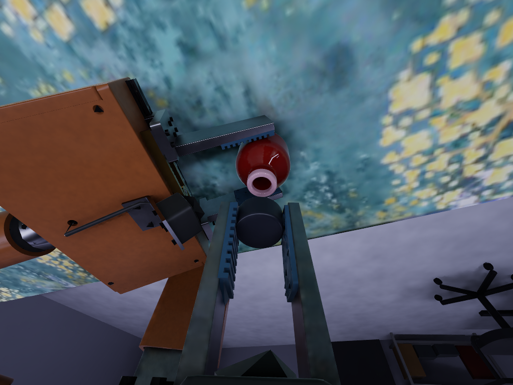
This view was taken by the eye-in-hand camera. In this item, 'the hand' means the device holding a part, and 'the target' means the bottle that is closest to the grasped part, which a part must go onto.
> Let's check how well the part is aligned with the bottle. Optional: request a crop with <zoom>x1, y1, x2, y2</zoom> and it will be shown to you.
<zoom>200, 140, 330, 270</zoom>
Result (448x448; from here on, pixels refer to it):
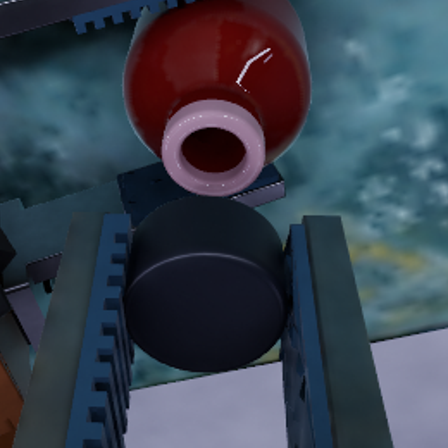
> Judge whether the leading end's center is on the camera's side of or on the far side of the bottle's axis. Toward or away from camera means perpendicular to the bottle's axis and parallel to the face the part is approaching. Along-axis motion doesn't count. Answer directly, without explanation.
Camera's side
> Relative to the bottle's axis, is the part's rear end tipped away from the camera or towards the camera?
Towards
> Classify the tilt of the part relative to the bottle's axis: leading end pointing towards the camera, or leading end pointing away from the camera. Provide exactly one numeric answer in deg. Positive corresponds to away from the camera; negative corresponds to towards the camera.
6
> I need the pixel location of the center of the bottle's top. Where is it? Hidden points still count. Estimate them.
(212, 158)
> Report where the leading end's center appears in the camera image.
(205, 259)
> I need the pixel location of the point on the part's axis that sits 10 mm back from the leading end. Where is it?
(204, 300)
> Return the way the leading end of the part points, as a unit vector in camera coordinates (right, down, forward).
[0.03, -0.53, 0.85]
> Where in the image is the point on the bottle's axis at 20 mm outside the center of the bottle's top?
(208, 222)
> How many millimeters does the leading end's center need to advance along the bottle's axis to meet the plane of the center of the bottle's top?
32.7 mm
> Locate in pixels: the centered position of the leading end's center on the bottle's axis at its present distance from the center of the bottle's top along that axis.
(205, 272)
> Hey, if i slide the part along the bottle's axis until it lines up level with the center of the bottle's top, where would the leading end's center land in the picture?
(212, 146)
